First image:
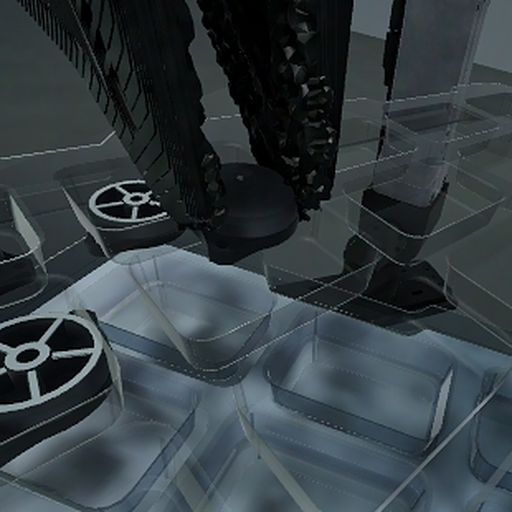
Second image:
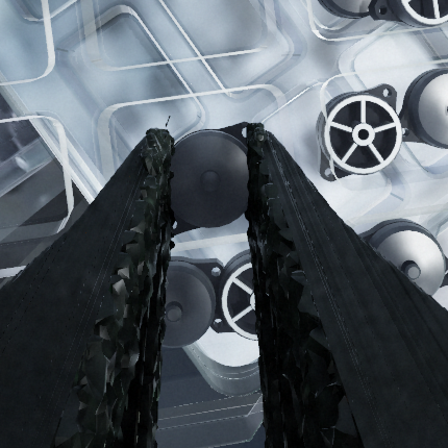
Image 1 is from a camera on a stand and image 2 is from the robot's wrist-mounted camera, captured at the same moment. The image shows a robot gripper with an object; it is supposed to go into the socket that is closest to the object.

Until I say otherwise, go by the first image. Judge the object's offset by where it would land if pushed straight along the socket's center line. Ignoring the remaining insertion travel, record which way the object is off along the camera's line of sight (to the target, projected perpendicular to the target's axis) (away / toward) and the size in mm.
Away, 2.2 mm
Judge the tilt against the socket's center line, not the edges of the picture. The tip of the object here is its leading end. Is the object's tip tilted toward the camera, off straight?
No.
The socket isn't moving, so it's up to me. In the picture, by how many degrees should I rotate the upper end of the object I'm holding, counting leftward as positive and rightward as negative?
2.1°
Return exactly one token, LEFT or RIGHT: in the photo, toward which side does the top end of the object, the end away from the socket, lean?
RIGHT
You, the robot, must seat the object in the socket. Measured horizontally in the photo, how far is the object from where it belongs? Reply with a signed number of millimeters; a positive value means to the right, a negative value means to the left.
-3.6 mm
